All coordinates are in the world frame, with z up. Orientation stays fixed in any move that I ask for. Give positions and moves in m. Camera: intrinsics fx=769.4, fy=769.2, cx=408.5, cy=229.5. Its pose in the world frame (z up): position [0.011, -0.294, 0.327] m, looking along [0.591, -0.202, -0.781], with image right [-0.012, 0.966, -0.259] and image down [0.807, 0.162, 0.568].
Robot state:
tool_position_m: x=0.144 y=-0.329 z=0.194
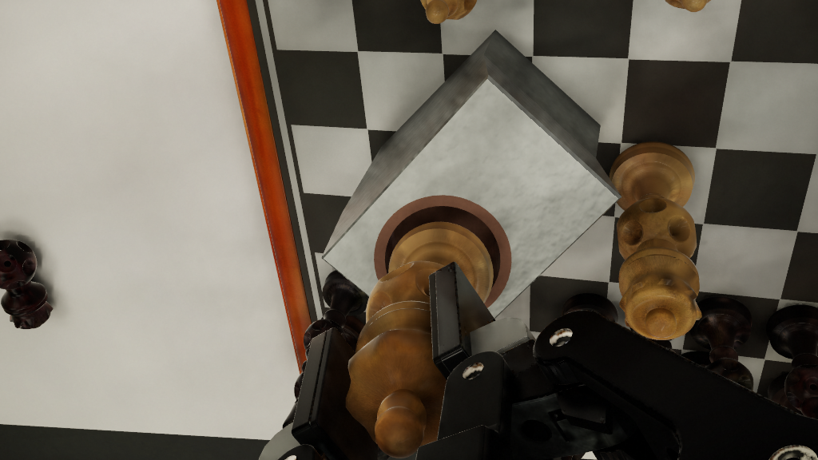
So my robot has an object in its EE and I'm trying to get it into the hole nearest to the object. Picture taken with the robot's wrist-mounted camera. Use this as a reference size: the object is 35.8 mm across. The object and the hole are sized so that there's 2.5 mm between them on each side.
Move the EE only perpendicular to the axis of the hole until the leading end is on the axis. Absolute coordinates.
x=0.144 y=-0.329 z=0.194
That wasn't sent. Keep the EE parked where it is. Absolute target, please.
x=0.144 y=-0.329 z=0.194
